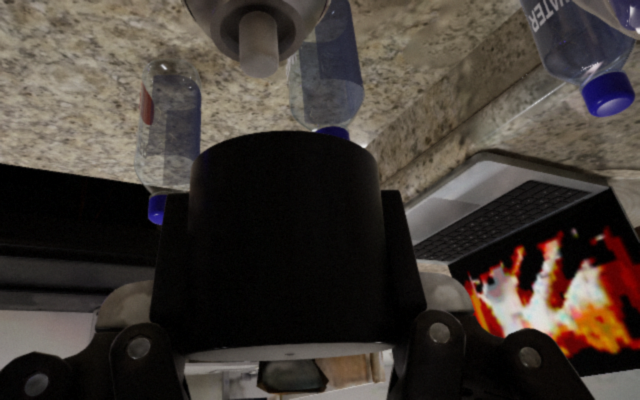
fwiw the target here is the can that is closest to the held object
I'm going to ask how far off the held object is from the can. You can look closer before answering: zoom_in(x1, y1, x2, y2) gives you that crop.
zoom_in(120, 40, 450, 370)
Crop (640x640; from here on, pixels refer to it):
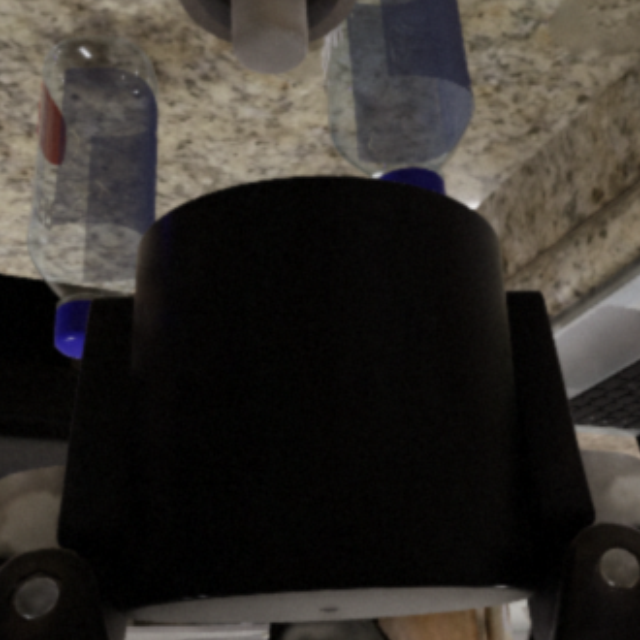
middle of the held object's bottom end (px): [321, 264]
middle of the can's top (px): [271, 53]
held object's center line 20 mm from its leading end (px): [325, 397]
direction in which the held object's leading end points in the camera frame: [-0.05, -0.93, 0.37]
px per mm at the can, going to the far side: 4.4
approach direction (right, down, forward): [-0.09, -0.90, 0.43]
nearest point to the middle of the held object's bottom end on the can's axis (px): [279, 256]
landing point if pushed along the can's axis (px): [308, 65]
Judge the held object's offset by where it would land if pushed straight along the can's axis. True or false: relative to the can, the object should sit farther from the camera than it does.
False
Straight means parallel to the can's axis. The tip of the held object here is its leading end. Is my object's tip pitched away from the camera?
No.
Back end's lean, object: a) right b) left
b
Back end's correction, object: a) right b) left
a
